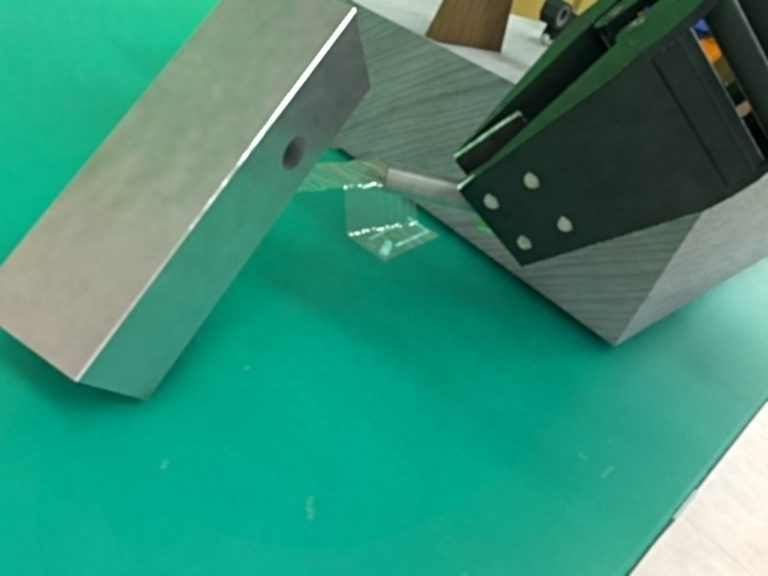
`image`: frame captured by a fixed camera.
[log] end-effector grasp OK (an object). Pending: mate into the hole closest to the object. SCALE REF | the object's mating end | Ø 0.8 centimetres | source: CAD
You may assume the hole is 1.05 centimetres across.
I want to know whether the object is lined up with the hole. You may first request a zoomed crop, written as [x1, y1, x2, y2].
[210, 0, 510, 300]
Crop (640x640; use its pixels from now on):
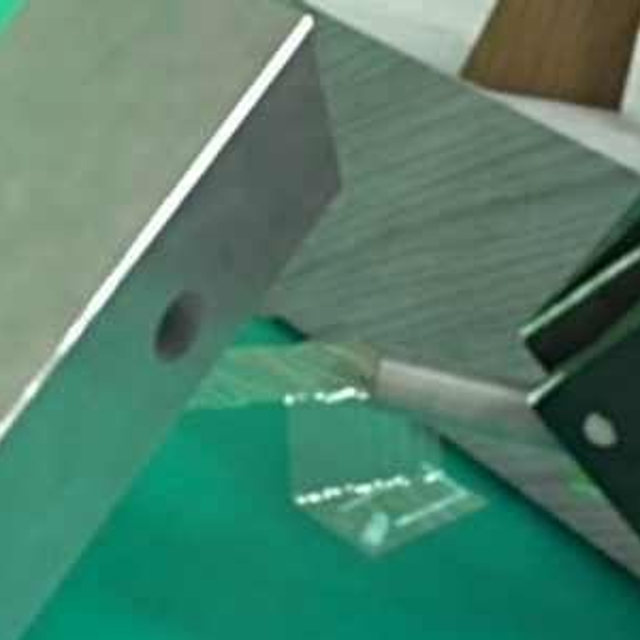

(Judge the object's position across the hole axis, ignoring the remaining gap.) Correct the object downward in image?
Yes

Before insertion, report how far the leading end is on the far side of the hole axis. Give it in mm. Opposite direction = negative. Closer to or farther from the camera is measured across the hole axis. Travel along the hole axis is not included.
0

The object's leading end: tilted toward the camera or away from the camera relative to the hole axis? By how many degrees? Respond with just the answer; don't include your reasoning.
Toward, 19 degrees

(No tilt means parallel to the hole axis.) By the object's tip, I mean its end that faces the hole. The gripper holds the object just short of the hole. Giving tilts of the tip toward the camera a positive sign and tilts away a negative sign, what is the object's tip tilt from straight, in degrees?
+19°

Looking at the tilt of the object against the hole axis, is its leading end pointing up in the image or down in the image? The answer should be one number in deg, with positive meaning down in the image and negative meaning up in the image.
+13

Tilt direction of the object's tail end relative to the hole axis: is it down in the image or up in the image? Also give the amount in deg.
Up, 13 degrees

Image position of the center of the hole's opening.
(180, 326)

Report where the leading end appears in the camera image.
(373, 376)

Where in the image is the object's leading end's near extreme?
(374, 373)

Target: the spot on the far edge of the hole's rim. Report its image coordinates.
(197, 335)

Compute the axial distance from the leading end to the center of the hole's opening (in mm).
27 mm

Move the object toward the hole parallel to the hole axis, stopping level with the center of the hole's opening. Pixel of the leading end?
(197, 287)
